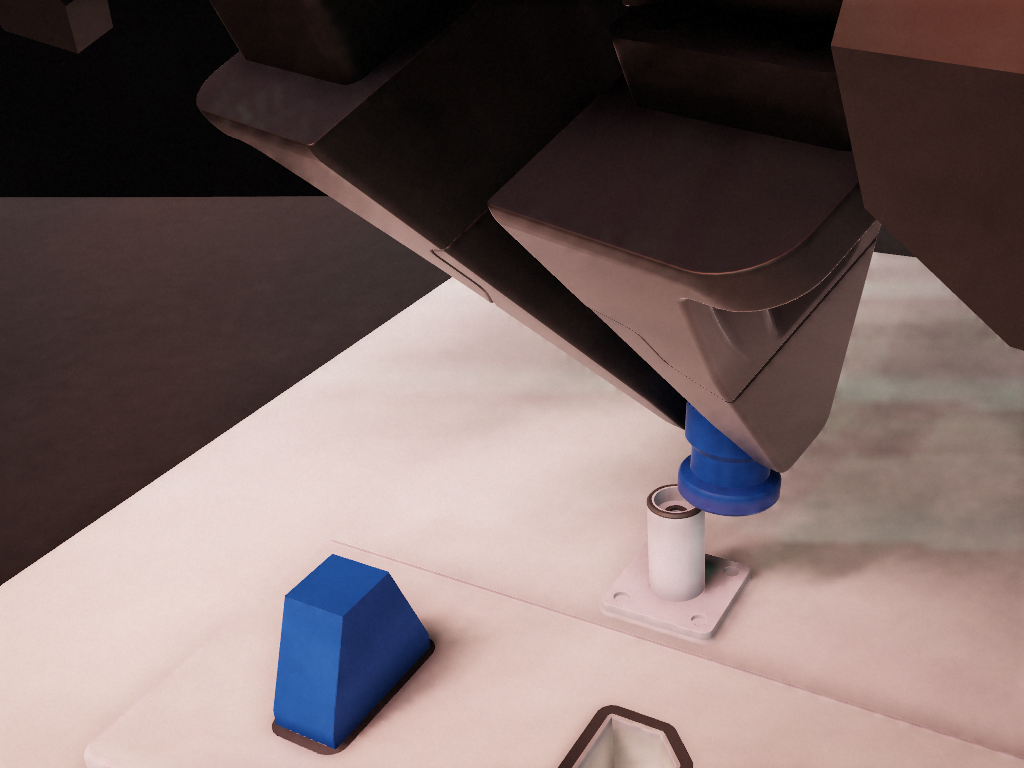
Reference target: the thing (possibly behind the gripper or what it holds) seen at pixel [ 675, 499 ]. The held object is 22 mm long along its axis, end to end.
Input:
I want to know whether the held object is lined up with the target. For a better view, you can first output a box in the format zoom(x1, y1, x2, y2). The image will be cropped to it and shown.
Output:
zoom(590, 340, 850, 600)
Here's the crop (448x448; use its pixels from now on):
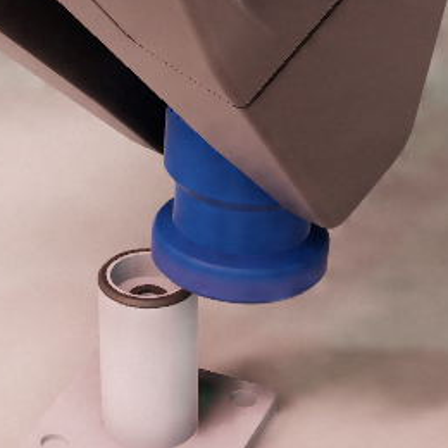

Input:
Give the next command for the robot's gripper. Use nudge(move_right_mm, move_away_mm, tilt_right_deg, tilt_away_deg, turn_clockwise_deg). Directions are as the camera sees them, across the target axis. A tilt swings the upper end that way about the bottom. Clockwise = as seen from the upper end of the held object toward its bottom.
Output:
nudge(-7.4, 0.1, -4, -3, 0)

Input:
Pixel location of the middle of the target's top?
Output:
(147, 274)

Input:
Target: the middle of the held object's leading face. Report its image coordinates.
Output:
(237, 260)

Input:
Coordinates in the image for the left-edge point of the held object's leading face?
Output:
(150, 254)

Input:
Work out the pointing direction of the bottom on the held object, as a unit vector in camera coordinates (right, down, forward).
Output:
[0.01, 0.90, 0.43]

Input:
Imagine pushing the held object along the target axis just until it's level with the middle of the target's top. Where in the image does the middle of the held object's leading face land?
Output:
(237, 275)

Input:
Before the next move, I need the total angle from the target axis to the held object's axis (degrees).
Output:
5°
